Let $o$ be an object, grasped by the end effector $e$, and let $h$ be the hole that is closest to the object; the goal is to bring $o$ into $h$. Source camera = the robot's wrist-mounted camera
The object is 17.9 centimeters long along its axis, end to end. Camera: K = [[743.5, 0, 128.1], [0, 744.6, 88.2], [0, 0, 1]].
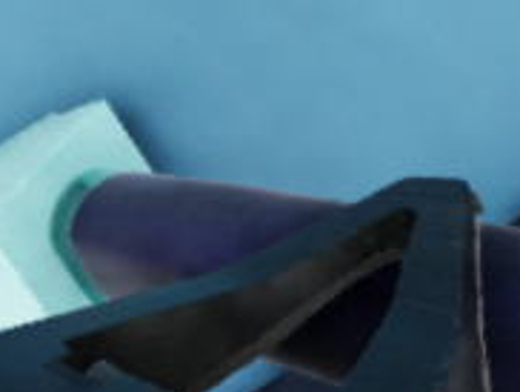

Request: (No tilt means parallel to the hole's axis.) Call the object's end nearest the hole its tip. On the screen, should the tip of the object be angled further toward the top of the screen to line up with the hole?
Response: No
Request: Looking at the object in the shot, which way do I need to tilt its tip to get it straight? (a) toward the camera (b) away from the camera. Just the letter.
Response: a
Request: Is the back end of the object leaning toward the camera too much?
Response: Yes
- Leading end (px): x=121, y=235
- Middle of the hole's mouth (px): x=107, y=238
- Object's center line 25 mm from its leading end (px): x=183, y=251
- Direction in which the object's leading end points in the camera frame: [-0.59, 0.01, 0.81]
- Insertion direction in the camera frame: [-0.68, 0.27, 0.68]
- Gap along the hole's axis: 5.8 mm
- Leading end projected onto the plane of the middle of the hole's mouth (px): x=106, y=238
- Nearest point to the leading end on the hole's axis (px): x=121, y=235
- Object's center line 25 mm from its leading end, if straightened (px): x=192, y=221
